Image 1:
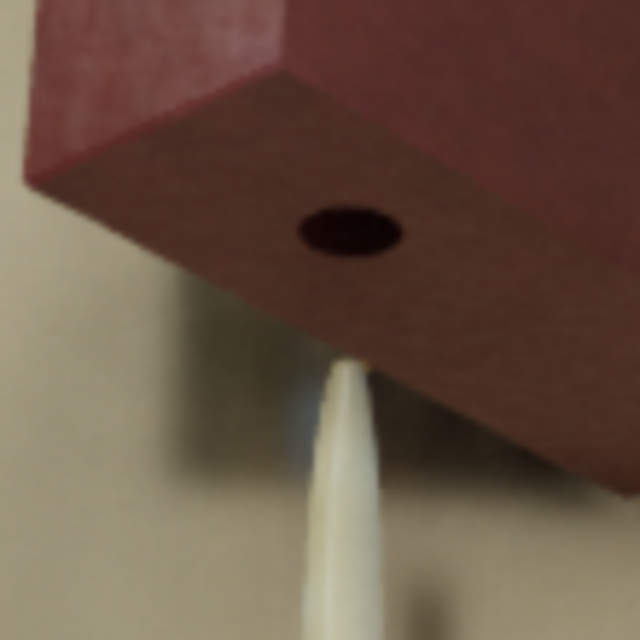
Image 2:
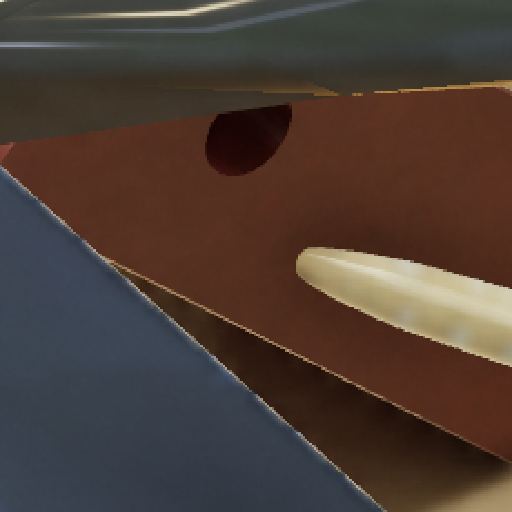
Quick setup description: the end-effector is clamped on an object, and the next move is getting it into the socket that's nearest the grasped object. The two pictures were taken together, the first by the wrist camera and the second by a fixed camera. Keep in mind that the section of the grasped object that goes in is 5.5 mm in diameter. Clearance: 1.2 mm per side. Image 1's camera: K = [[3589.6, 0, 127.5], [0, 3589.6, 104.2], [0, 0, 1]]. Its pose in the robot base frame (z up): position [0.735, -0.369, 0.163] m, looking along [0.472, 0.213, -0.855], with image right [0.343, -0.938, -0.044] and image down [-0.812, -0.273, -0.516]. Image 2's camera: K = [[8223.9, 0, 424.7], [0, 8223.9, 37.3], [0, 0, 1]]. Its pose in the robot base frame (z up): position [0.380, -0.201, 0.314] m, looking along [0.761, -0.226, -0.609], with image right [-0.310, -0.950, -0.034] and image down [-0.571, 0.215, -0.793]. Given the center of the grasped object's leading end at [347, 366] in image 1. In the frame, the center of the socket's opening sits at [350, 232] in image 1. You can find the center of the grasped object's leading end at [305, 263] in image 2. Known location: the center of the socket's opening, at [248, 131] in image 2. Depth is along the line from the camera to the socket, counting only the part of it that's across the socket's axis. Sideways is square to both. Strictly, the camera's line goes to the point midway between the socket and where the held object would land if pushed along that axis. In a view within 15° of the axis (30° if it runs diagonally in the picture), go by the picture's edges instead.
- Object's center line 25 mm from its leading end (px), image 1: [343, 593]
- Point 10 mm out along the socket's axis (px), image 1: [347, 349]
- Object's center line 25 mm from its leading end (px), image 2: [476, 317]
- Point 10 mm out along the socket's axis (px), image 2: [322, 195]
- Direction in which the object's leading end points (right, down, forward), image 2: [-0.52, -0.14, 0.84]
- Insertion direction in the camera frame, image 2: [-0.57, -0.48, 0.66]
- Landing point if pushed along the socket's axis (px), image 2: [254, 217]
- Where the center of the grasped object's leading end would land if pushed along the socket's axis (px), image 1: [349, 285]
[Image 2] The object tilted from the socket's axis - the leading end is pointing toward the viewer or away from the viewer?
Away
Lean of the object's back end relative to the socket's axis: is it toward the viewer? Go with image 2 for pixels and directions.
Yes
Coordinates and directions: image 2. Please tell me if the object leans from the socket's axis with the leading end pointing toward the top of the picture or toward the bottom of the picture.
Down
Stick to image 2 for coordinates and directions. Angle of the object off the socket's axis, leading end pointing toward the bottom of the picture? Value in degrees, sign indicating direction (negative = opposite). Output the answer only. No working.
13
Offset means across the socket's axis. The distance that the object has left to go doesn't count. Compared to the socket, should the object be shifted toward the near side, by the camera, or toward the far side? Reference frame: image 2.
Toward the near side, 7.1 mm.
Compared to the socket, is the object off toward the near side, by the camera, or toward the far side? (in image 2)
Toward the far side, 7.1 mm.
